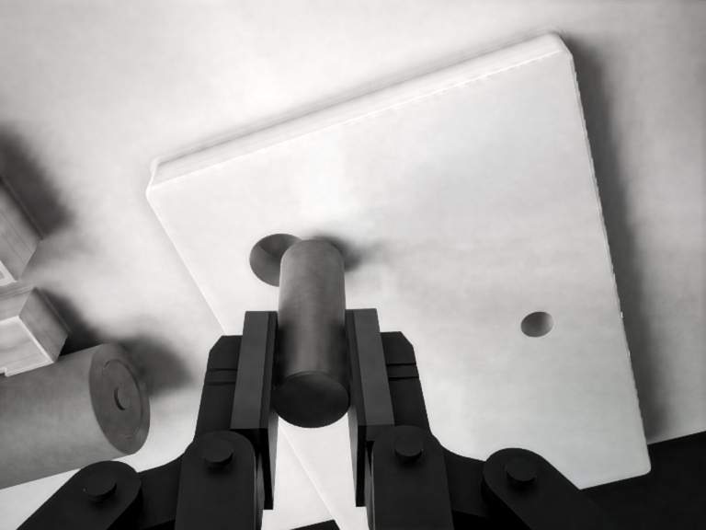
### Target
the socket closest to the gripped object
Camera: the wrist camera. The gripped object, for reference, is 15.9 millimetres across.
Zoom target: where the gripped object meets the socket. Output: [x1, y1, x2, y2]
[190, 210, 490, 510]
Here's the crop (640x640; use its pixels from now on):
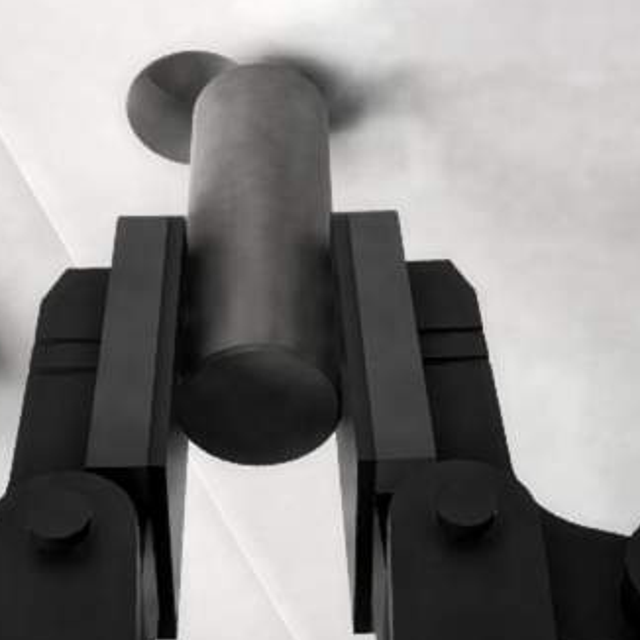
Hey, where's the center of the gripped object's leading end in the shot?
(260, 117)
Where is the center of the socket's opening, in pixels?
(196, 110)
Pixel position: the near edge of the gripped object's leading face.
(265, 60)
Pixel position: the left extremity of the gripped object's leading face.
(193, 113)
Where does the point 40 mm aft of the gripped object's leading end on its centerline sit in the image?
(259, 344)
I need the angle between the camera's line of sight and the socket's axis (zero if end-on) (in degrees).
35 degrees
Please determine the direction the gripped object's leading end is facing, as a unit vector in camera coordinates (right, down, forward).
[-0.04, -0.56, 0.83]
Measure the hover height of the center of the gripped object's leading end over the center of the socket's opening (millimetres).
3.7 mm
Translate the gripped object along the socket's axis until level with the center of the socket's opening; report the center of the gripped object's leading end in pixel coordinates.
(261, 99)
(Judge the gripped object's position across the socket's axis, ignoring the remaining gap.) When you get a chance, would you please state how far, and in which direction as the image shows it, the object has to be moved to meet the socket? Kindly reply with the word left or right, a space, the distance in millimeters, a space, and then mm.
left 7.7 mm
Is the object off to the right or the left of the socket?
It's off to the right.
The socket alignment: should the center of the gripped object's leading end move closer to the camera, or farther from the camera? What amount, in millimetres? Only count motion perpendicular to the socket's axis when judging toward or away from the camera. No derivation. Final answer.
Farther, 2.1 mm
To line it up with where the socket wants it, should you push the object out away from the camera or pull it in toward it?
Push out
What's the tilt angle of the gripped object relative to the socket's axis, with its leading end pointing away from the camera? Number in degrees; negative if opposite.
1
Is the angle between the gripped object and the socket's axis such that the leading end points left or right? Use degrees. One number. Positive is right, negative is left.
-1
